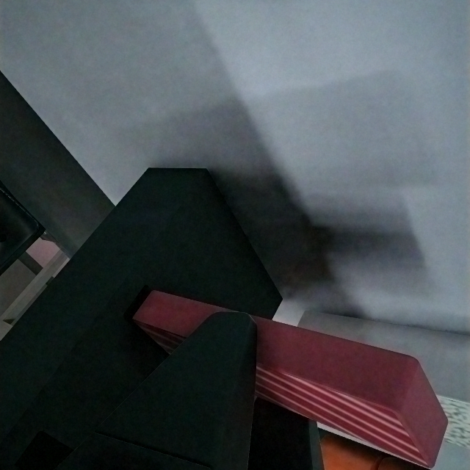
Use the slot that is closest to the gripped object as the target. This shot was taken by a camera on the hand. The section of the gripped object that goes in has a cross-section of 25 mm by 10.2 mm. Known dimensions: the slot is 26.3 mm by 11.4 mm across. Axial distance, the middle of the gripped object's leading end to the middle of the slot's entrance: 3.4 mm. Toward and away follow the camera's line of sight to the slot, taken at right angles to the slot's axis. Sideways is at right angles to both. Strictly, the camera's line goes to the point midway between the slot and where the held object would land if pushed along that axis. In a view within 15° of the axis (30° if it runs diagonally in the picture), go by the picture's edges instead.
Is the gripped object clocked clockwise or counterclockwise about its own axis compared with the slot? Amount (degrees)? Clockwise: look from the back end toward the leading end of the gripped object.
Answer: counterclockwise, 1°
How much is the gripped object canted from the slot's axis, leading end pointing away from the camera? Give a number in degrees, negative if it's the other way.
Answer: 6
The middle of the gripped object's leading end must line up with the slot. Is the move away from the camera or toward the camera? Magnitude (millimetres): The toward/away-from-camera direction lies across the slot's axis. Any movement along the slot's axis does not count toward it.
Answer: 0 mm
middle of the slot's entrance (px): (158, 325)
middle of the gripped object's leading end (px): (166, 328)
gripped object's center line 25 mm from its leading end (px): (226, 348)
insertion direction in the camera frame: [-0.78, -0.10, 0.62]
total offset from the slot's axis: 0 mm
